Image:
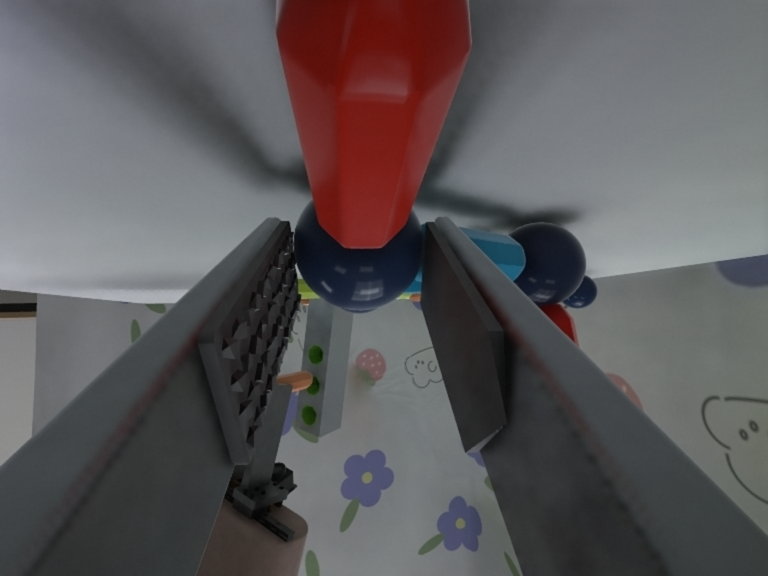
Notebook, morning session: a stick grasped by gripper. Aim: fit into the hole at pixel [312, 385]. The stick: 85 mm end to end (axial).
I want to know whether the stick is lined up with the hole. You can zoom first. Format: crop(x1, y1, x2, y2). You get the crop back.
crop(260, 340, 360, 440)
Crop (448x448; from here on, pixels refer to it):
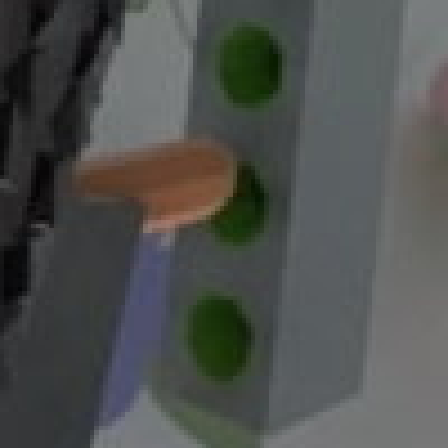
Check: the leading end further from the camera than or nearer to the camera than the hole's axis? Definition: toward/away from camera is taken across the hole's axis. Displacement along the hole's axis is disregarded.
Nearer
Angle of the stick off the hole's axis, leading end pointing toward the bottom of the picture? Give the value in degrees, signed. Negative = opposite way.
0
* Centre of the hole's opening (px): (234, 202)
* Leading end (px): (221, 172)
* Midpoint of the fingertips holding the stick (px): (54, 186)
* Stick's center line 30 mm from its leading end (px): (124, 195)
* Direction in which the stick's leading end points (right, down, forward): [0.52, 0.06, 0.85]
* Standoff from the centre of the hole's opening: 13.9 mm
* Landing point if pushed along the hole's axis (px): (261, 162)
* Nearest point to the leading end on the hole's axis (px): (193, 213)
